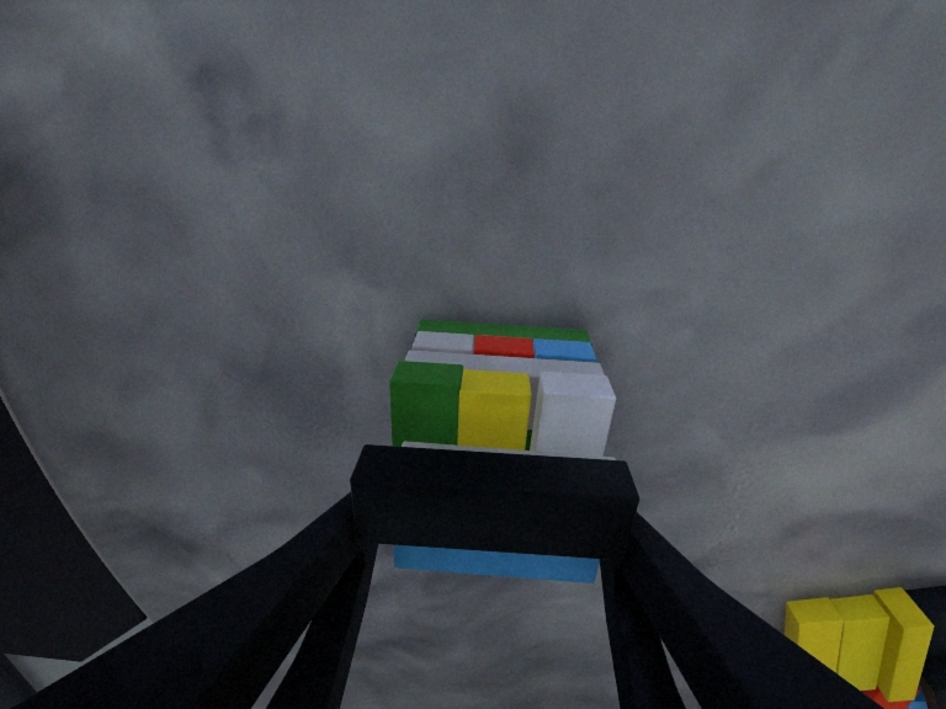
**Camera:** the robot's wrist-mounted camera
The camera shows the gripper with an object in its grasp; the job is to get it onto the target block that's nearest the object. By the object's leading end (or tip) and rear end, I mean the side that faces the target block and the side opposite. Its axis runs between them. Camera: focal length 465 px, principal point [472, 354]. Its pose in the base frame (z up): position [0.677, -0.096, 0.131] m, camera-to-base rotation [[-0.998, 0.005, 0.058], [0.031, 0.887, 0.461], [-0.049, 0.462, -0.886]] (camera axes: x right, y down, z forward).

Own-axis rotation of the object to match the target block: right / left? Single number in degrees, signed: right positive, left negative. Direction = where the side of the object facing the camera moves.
1
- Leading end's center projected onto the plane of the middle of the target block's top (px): [492, 431]
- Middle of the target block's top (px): [493, 421]
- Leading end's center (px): [492, 482]
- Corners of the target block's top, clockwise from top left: [458, 389], [533, 394], [526, 450], [456, 445]
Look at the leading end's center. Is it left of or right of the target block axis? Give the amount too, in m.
Left, 0.0001 m
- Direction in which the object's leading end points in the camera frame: [0.05, -0.46, 0.89]
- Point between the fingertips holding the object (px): [490, 507]
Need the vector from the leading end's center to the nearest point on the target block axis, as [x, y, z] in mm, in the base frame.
[-0.2, -3.0, 0.0]
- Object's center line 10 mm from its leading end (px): [491, 521]
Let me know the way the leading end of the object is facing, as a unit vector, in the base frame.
[0.00, 0.00, -1.00]
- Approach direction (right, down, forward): [0.05, -0.46, 0.89]
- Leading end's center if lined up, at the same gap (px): [492, 471]
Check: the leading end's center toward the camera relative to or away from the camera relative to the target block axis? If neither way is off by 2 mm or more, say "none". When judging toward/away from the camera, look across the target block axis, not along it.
Away
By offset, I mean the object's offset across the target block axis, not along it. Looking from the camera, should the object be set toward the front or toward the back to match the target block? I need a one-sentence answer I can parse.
It should be set toward the front.
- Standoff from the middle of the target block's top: 0.0171 m
